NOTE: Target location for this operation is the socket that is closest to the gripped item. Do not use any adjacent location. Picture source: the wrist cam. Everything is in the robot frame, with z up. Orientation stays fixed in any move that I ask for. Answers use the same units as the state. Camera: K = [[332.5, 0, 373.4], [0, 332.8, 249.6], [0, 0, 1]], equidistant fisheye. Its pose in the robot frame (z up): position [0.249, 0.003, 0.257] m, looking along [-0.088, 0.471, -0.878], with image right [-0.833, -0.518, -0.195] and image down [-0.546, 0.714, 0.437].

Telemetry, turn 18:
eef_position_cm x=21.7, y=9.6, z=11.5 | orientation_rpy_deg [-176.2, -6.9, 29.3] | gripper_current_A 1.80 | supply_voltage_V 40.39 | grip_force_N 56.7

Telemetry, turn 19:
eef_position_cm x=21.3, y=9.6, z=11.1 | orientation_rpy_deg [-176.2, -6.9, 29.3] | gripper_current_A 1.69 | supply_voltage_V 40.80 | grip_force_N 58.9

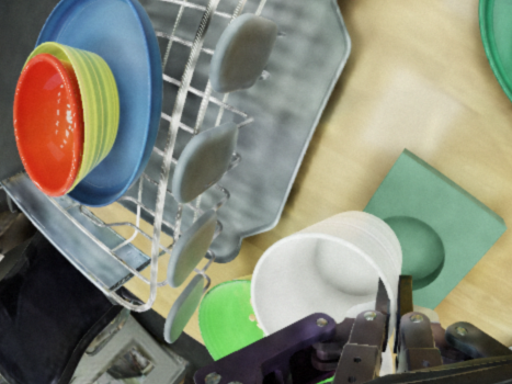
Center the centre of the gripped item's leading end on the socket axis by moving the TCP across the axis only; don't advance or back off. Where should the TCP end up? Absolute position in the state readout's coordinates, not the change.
x=18.1, y=9.4, z=11.1
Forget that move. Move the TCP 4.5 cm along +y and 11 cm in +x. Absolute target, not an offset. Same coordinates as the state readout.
x=32.3, y=14.1, z=11.1
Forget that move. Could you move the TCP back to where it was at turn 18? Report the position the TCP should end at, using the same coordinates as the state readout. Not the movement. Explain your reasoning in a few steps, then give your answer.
Now at x=21.3, y=9.6, z=11.1
Move by x=0.4, y=0.0, z=0.4
x: 21.3 + 0.4 = 21.7
y: 9.6 + 0.0 = 9.6
z: 11.1 + 0.4 = 11.5
Answer: x=21.7, y=9.6, z=11.5
